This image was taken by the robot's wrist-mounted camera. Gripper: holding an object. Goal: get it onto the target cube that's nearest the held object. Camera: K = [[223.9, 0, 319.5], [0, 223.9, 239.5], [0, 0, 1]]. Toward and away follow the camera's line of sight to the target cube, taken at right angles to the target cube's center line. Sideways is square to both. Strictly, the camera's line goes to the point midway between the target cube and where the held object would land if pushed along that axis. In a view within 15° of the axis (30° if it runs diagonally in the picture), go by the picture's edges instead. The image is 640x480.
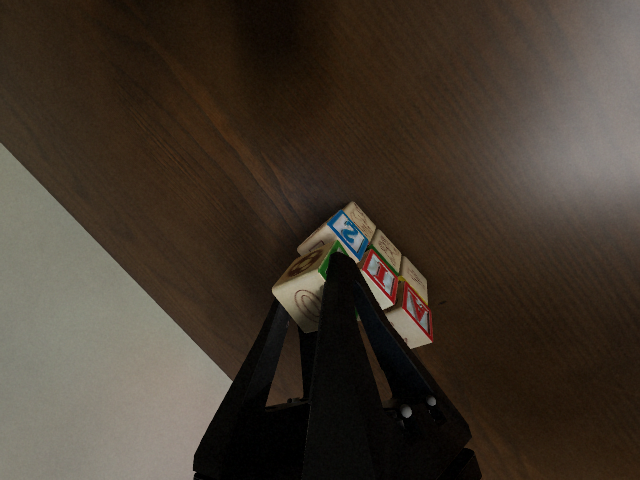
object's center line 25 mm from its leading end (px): (314, 299)

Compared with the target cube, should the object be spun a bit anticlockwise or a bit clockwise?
anticlockwise

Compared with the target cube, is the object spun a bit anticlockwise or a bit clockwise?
clockwise
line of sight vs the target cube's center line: 36 deg

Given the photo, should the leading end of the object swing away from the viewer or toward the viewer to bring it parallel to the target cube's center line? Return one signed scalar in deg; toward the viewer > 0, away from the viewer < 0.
-1
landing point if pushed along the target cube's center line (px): (336, 260)
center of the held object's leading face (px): (330, 269)
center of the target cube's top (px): (326, 255)

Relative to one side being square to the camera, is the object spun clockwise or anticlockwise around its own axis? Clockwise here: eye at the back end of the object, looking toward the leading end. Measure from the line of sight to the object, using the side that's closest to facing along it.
clockwise
